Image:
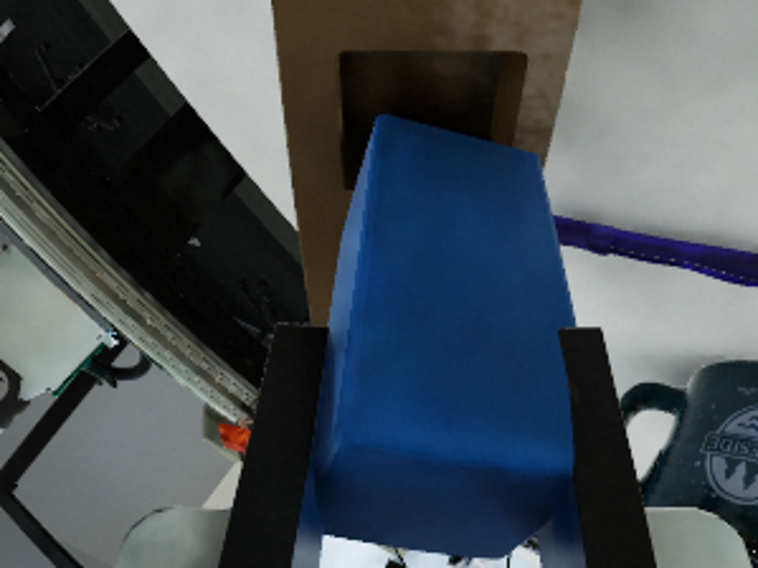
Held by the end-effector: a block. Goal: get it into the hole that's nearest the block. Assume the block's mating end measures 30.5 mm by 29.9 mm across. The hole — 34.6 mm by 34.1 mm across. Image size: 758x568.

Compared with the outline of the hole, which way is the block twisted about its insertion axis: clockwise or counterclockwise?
It's twisted clockwise.
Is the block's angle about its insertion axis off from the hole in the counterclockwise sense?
No.
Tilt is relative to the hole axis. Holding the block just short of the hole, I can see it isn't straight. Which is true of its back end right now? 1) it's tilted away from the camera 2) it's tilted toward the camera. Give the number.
2
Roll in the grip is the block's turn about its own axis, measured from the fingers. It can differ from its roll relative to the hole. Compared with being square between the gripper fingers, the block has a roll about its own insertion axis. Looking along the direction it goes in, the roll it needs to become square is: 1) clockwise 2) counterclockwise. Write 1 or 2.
2
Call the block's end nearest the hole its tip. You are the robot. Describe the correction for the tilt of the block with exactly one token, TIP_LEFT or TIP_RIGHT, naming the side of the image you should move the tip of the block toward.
TIP_LEFT
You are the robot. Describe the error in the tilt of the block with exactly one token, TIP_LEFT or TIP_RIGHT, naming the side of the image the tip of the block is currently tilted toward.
TIP_RIGHT
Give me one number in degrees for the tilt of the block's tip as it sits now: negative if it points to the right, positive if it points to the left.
-4°
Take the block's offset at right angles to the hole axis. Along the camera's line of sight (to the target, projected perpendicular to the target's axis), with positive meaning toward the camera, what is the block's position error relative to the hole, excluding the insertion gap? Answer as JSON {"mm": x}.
{"mm": -7}
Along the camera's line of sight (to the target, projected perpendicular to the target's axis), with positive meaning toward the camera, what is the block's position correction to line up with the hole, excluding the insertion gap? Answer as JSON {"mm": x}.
{"mm": 7}
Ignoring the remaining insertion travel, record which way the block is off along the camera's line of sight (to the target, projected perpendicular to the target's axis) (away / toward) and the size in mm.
Away, 7 mm
